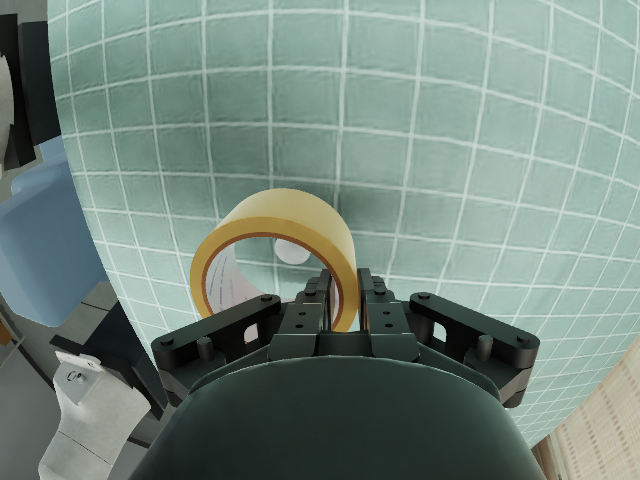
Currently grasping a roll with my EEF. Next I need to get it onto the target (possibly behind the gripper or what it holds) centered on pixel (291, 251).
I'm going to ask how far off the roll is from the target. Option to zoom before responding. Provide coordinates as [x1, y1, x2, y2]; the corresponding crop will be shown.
[190, 180, 390, 380]
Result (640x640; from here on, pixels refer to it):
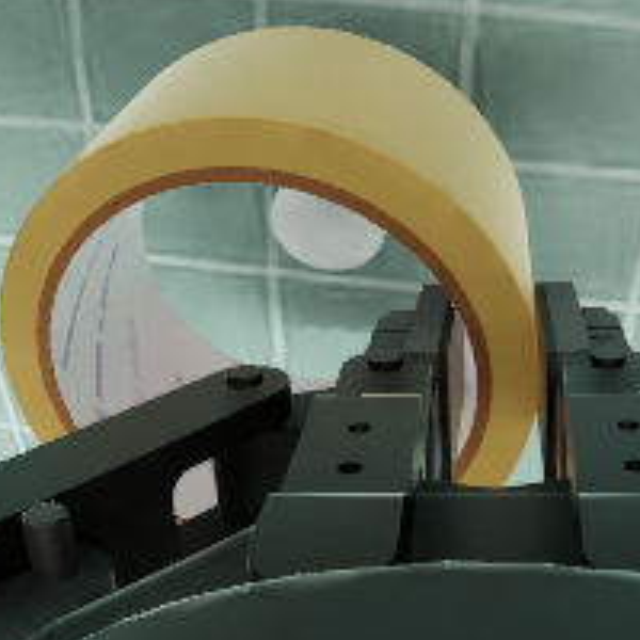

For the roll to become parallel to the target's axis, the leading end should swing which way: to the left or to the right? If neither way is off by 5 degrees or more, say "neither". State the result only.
neither

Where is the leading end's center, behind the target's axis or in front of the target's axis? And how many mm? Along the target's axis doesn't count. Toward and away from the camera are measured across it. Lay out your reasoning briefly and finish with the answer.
Leading end at (305, 239), target at (325, 227)
Gap along the axis ≈ 24.0 mm
Pushed straight on, it lands at (326, 183)
Its miss has a component of 42.2 px toward the viewer
Scale that way ≈ 3.46 px/mm
Offset = 42.2 / 3.46 = 12.2 mm
Final answer: 12.2 mm in front

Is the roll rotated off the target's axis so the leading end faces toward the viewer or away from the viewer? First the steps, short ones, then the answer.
If it were straight, the roll would be seen about 36° from end-on
It's seen about 28° from end-on
Its rear end leans 36 - 28 = 8° toward the viewer, so its leading end points away from the viewer
Final answer: away

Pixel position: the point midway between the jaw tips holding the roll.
(498, 349)

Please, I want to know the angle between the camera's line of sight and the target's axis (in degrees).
35

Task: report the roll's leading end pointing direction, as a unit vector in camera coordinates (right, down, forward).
[0.06, -0.40, 0.91]

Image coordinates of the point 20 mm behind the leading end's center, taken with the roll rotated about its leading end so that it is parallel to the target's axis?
(284, 295)
